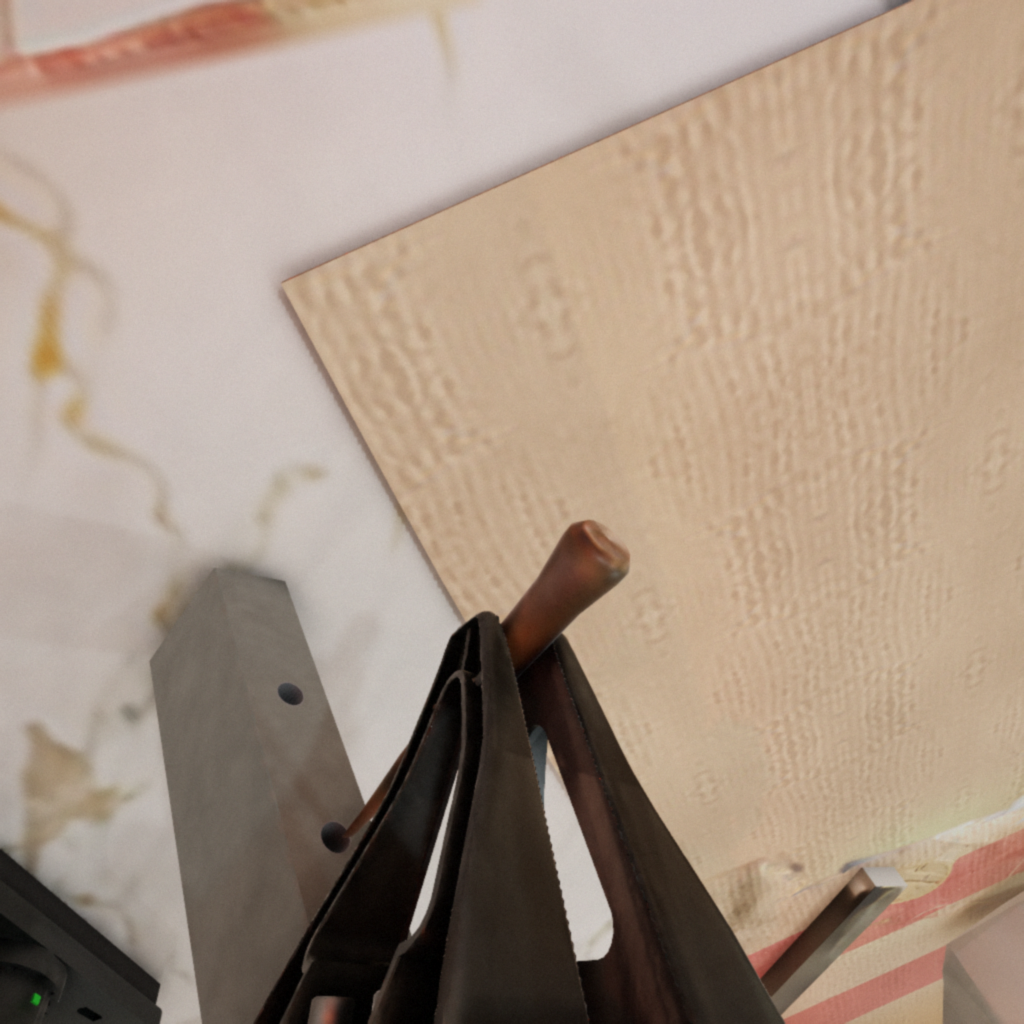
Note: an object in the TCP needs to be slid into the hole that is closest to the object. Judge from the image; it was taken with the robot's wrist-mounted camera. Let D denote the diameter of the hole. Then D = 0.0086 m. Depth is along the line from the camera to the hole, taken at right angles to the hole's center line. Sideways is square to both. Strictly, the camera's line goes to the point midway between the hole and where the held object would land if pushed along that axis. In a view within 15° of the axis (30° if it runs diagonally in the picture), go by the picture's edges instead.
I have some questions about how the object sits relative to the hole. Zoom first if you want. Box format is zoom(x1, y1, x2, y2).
zoom(280, 730, 420, 870)
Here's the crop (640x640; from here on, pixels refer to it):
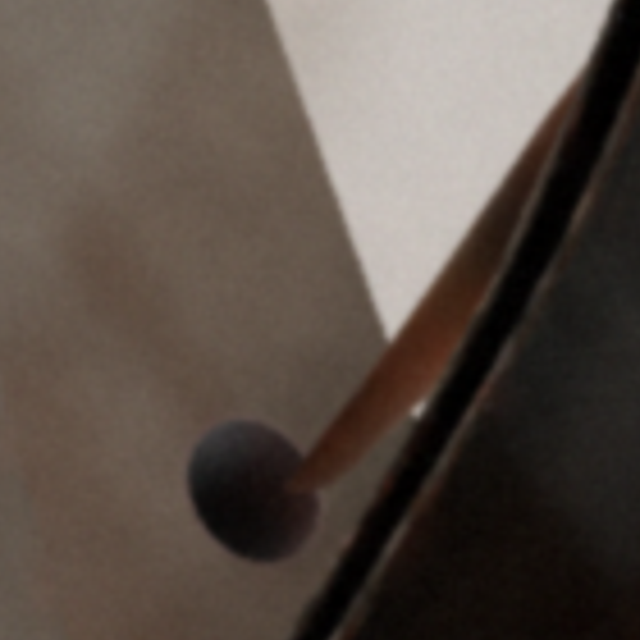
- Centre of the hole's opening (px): (254, 489)
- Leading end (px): (310, 486)
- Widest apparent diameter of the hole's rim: 150 px
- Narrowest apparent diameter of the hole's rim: 120 px
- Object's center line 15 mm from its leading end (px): (431, 348)
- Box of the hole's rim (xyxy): [187, 419, 318, 562]
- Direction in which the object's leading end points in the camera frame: [-0.56, 0.72, 0.41]
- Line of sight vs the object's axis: 36°
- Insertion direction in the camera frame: [-0.62, 0.74, 0.27]
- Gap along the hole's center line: 3.3 mm
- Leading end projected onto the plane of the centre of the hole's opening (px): (278, 520)

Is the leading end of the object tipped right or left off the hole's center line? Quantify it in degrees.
Right, 1°

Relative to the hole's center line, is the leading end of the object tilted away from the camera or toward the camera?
Away

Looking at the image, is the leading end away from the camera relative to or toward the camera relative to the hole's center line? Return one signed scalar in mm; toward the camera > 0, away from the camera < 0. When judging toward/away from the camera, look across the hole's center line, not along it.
0.2

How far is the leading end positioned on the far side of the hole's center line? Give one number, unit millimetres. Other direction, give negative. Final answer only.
-0.2
